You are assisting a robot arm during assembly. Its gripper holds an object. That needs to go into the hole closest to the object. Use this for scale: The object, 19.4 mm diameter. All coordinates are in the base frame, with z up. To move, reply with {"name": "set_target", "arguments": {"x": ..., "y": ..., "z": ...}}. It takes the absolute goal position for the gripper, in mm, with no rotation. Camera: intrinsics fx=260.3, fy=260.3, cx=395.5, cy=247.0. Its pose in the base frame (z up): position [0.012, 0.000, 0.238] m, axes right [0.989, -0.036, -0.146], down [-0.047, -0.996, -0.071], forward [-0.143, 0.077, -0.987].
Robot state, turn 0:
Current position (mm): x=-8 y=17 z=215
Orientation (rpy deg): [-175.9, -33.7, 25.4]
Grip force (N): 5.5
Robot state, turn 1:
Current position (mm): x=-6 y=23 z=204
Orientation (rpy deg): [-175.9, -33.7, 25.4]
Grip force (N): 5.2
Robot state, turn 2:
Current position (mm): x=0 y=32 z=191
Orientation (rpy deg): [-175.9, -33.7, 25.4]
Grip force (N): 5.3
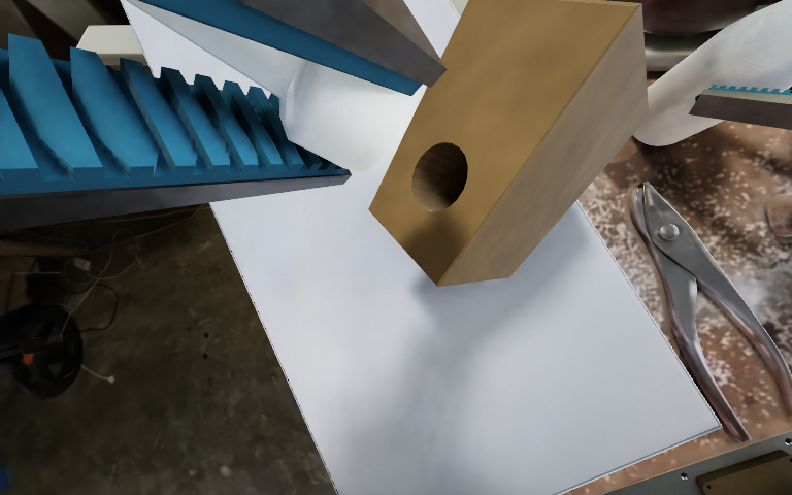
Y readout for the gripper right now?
32 mm
